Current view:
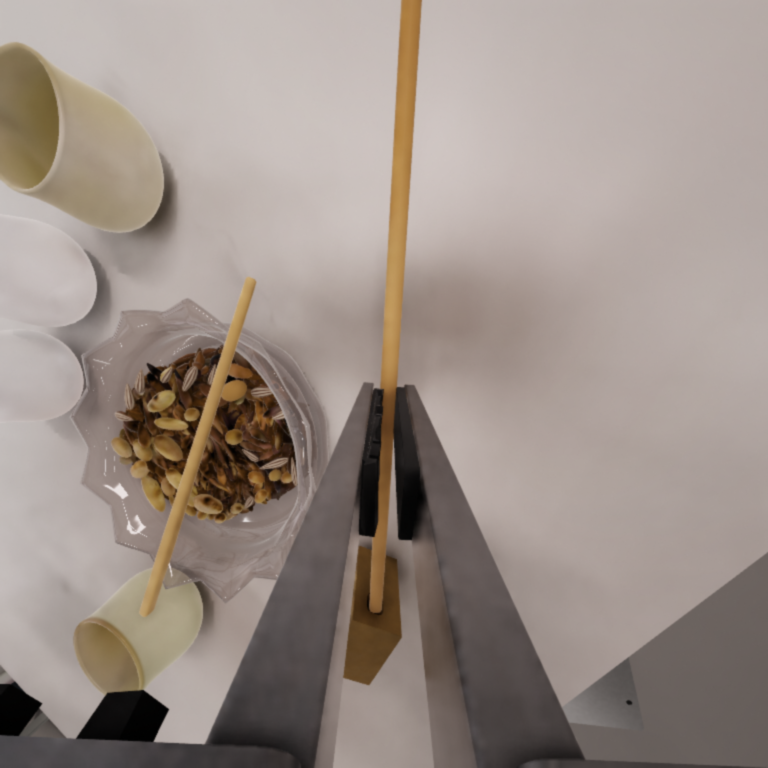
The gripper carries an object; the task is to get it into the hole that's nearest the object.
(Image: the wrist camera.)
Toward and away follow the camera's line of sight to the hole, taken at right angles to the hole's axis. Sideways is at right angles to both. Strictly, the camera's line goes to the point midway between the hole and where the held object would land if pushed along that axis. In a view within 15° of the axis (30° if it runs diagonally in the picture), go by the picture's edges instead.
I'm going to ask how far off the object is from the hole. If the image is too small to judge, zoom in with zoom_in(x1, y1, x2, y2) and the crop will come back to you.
zoom_in(330, 550, 430, 650)
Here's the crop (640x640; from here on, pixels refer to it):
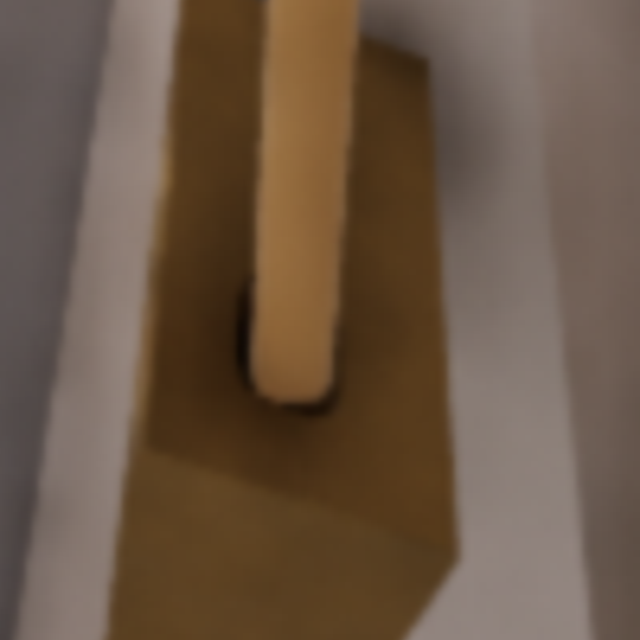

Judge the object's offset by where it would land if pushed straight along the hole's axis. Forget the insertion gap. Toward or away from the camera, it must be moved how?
Away from the camera

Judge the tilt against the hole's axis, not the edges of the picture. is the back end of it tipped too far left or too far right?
left

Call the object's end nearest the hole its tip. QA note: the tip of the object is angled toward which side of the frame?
Right

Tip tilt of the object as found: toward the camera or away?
As found, the tip is tilted 16° away from the camera.

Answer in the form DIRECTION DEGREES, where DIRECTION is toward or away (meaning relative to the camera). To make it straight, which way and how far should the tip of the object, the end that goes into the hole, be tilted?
toward 16
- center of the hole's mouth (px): (289, 342)
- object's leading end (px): (291, 360)
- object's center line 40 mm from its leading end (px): (310, 34)
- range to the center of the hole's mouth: 18.8 cm
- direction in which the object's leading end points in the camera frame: [-0.05, 0.94, 0.34]
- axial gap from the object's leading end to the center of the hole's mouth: 2.0 mm
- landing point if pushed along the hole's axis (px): (282, 375)
